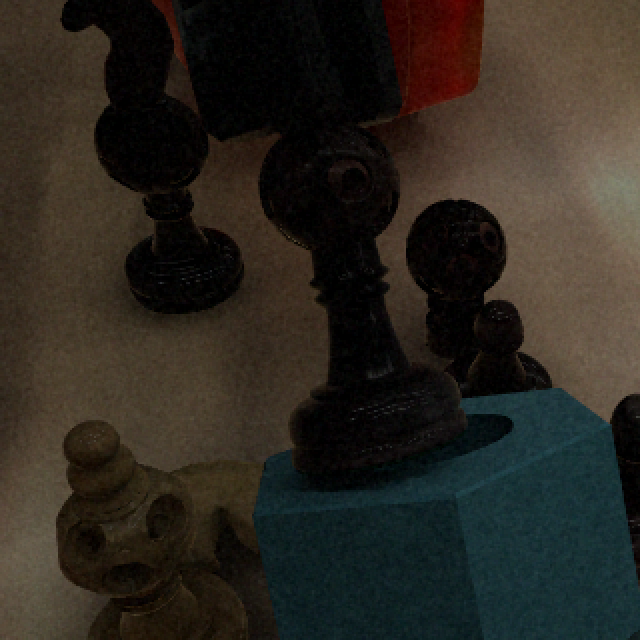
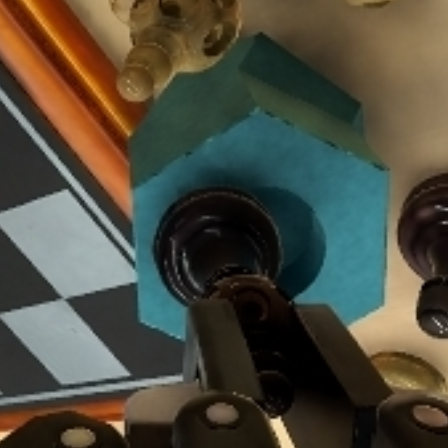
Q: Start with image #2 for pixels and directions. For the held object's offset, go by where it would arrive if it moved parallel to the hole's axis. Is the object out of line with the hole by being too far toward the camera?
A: Yes
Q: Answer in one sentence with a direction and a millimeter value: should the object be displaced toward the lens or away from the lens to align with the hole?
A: It should be displaced 5.7 mm away from the lens.
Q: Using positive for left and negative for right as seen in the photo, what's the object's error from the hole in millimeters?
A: +9.5 mm
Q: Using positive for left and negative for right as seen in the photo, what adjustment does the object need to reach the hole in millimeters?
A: -9.5 mm
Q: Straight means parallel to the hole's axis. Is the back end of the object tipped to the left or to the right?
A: right
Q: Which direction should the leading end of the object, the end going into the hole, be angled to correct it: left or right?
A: right
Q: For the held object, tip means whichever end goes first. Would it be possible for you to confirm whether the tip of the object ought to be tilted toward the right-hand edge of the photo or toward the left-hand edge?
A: It ought to be tilted toward the right-hand edge.
